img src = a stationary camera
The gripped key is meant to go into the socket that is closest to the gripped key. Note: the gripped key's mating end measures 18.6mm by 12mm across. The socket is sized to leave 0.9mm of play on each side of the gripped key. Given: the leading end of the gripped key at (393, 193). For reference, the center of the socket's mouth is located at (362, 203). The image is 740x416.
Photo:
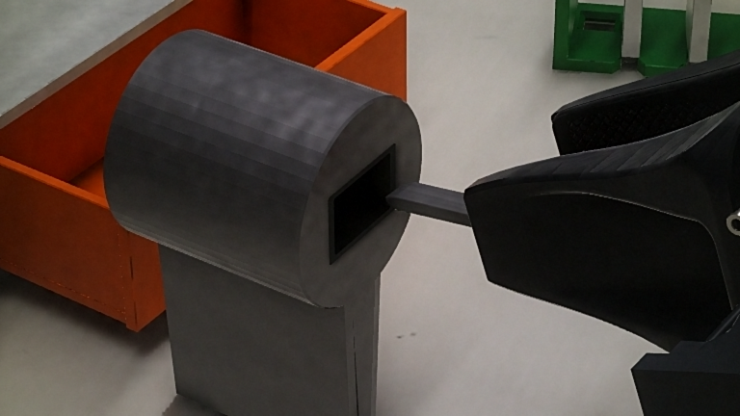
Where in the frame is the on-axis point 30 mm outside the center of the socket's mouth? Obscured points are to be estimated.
(488, 250)
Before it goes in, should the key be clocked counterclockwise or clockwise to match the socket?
counterclockwise
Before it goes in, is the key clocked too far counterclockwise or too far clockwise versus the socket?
clockwise
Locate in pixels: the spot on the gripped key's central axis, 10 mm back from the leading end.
(433, 202)
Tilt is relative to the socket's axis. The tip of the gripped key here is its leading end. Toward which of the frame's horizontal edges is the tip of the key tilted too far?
Toward the bottom edge
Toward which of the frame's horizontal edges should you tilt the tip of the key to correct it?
Toward the top edge
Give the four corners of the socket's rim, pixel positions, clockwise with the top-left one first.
(333, 199), (390, 152), (390, 207), (334, 255)
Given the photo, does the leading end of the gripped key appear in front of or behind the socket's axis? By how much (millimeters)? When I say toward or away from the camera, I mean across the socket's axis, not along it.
8 mm behind
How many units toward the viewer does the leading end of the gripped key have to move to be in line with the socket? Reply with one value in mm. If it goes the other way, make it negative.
8
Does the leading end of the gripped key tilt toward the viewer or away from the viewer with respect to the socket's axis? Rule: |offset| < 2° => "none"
Away
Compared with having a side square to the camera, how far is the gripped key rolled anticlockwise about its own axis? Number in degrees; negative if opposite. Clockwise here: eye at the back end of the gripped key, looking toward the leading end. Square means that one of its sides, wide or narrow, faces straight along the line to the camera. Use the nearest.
32
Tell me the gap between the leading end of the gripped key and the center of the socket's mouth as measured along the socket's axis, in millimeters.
2
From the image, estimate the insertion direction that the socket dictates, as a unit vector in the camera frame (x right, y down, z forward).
[-0.83, -0.31, 0.46]
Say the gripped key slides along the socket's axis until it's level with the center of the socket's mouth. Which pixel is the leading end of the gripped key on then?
(387, 190)
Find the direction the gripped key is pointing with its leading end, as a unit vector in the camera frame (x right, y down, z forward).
[-0.82, -0.19, 0.54]
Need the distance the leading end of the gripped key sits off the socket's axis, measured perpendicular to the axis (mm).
9
